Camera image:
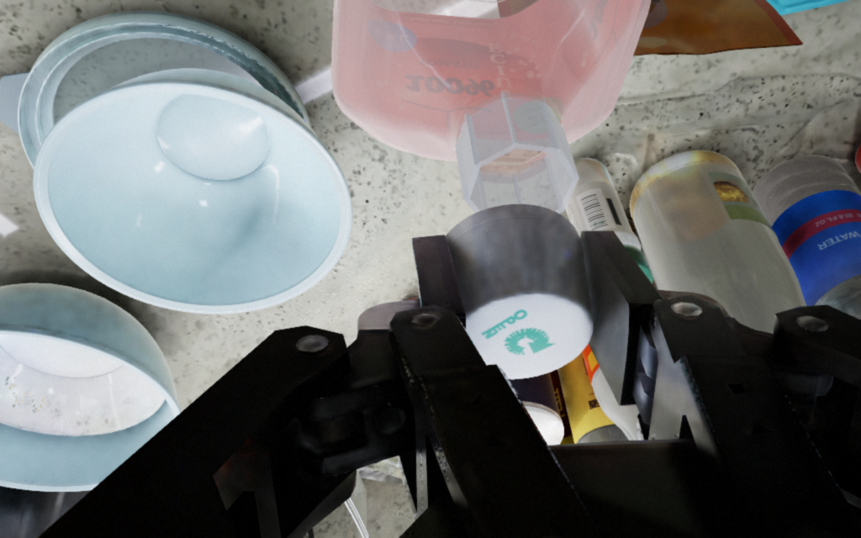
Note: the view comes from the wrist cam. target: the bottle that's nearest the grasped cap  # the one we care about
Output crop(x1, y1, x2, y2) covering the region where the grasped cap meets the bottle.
crop(340, 80, 620, 360)
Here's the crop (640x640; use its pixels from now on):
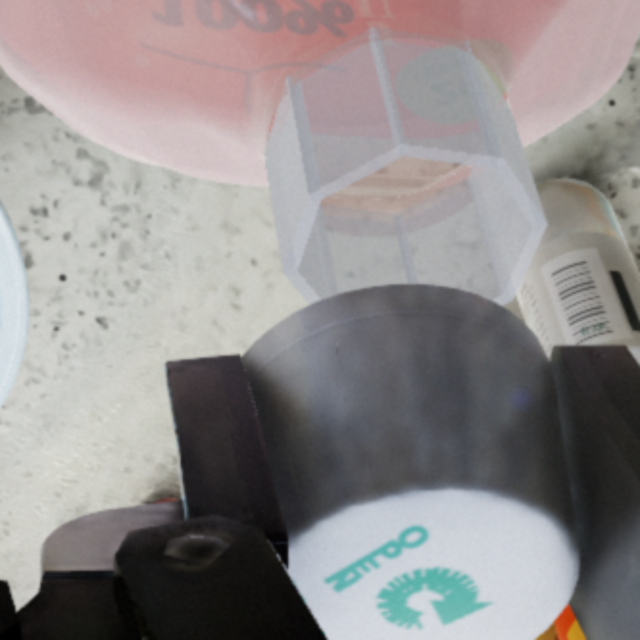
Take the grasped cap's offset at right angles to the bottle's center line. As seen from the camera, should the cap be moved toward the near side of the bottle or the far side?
near
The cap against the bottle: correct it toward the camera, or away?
toward the camera
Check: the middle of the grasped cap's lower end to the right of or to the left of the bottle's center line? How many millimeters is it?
6.2 mm left
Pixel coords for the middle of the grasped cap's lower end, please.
(384, 405)
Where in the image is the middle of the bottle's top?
(413, 249)
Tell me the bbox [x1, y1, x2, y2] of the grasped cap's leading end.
[219, 281, 551, 512]
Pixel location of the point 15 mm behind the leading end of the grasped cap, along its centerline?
(406, 521)
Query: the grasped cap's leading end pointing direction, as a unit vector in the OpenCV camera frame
[-0.06, -0.73, 0.68]
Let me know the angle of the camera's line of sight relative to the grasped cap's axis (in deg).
47
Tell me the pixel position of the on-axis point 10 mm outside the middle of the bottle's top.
(429, 314)
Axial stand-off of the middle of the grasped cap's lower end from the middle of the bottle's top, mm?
17.2 mm
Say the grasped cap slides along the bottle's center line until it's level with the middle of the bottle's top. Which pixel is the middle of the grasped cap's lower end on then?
(361, 288)
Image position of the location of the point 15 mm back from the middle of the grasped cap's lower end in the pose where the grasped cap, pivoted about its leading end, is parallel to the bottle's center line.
(408, 520)
